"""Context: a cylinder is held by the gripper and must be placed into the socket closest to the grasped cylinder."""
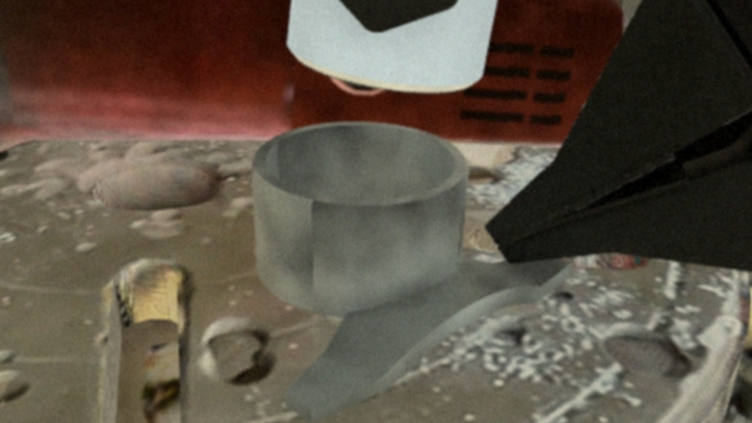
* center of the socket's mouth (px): [361, 159]
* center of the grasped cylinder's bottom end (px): [384, 65]
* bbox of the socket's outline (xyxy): [266, 125, 456, 200]
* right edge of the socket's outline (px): [455, 161]
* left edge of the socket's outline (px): [265, 156]
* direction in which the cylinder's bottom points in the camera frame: [-0.17, 0.90, 0.41]
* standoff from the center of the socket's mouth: 17.8 mm
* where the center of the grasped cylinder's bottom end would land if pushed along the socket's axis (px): [382, 159]
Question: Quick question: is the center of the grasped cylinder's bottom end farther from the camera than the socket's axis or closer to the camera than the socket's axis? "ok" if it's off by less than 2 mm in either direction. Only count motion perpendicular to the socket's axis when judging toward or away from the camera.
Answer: ok
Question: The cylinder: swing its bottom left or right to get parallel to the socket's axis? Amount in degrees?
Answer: right, 6.8°
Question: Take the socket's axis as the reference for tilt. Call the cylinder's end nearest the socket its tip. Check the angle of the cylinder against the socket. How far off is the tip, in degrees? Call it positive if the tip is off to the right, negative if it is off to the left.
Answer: -6.8°
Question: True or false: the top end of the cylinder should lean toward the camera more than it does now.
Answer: True
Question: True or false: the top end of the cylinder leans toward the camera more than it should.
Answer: False
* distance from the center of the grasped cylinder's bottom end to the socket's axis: 3.8 mm
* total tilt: 7.6°
